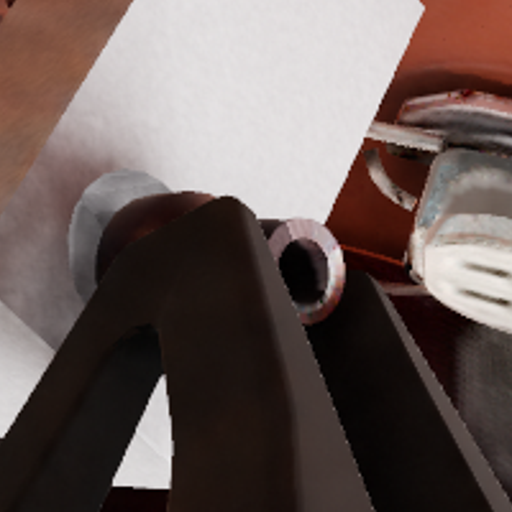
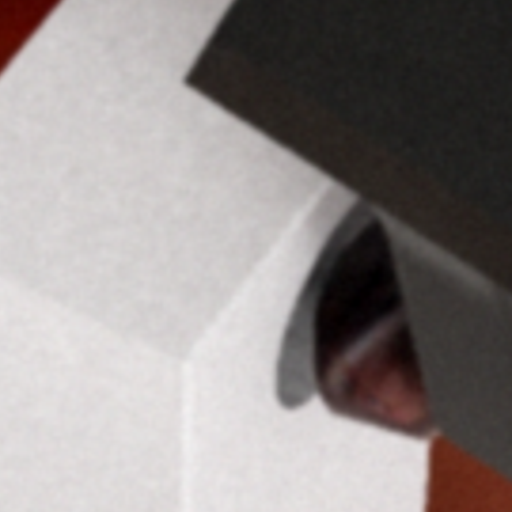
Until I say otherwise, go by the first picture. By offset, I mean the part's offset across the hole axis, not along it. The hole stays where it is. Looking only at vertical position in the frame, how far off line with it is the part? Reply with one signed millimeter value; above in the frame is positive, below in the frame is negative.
-1.7 mm

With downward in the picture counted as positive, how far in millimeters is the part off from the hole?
+1.7 mm

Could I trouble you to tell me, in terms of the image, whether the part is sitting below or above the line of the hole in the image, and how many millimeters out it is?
Below, 1.7 mm

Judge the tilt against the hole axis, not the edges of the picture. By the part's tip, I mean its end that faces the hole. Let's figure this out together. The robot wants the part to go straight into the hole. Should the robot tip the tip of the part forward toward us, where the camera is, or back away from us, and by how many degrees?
Forward toward us, 7 degrees.

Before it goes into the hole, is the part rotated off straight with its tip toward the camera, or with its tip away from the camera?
It's rotated with its tip away from the camera.

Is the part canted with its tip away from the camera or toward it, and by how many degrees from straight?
Tip away from the camera, 7°

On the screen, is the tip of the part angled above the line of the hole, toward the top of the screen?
Yes

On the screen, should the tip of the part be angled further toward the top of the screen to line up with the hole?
No
